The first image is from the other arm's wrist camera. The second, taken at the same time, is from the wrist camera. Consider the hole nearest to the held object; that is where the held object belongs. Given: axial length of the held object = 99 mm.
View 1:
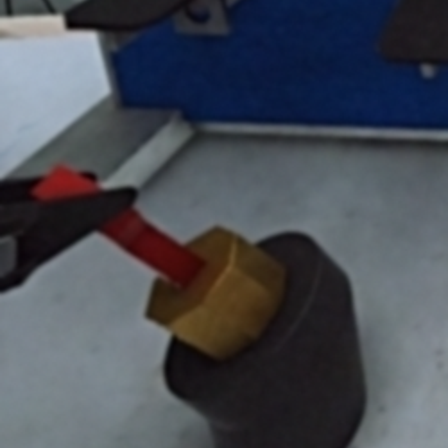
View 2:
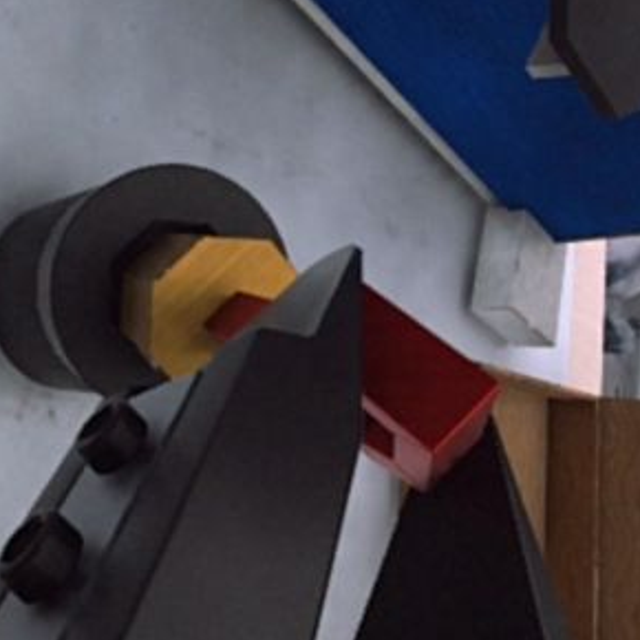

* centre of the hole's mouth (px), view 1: [243, 307]
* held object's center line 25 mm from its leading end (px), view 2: [222, 317]
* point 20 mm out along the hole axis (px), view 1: [213, 280]
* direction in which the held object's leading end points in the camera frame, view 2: [-0.22, -0.09, 0.97]
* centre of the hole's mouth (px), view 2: [178, 291]
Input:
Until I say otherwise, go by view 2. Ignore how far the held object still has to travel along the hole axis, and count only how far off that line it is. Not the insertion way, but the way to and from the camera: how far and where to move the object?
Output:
2.5 mm closer to the camera
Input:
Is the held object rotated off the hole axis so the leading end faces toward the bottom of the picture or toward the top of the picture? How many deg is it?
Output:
4° up
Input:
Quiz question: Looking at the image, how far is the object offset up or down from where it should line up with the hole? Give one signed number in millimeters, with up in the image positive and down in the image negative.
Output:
-2.5 mm
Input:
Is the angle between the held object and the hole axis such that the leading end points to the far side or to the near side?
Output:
far side
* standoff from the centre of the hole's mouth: 1.8 mm
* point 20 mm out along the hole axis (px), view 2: [207, 295]
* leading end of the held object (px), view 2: [188, 303]
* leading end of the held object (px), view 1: [245, 308]
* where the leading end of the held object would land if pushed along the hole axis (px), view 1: [248, 311]
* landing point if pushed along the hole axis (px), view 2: [186, 303]
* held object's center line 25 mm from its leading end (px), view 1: [202, 280]
